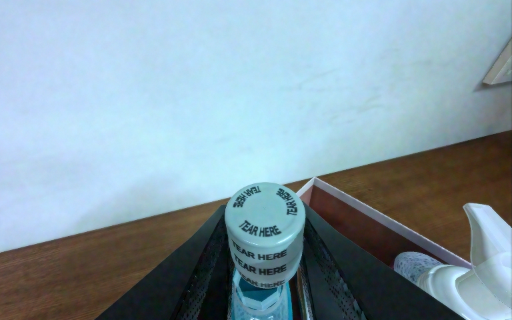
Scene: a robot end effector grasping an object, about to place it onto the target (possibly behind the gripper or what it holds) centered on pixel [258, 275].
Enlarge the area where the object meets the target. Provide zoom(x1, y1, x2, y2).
zoom(170, 160, 330, 320)
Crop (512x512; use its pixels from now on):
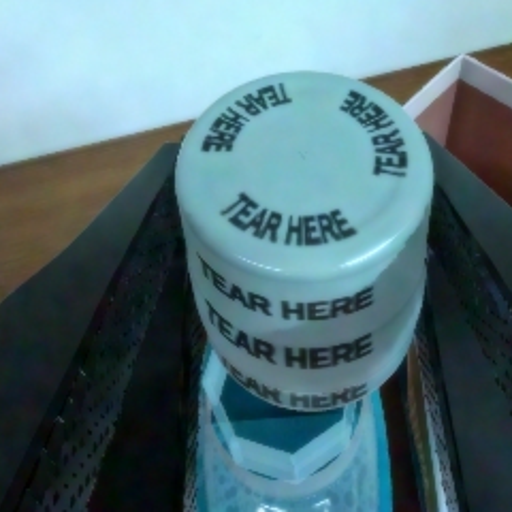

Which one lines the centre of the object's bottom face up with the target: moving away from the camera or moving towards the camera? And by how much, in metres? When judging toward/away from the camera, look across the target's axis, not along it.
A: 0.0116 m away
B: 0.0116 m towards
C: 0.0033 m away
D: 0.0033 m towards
D

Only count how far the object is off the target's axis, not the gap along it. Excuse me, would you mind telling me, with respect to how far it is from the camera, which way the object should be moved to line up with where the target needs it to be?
Nearer the camera

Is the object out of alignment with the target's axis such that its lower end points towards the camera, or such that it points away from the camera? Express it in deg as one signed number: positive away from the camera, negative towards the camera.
-4

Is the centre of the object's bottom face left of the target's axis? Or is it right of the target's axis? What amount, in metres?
Right, 0.0050 m
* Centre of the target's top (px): [282, 369]
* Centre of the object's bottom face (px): [308, 296]
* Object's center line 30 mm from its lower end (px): [302, 166]
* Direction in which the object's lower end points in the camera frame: [0.06, 0.81, 0.59]
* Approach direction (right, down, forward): [0.05, 0.76, 0.64]
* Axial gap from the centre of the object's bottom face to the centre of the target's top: 0.0184 m
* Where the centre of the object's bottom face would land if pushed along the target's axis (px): [310, 345]
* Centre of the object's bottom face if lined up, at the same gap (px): [277, 321]
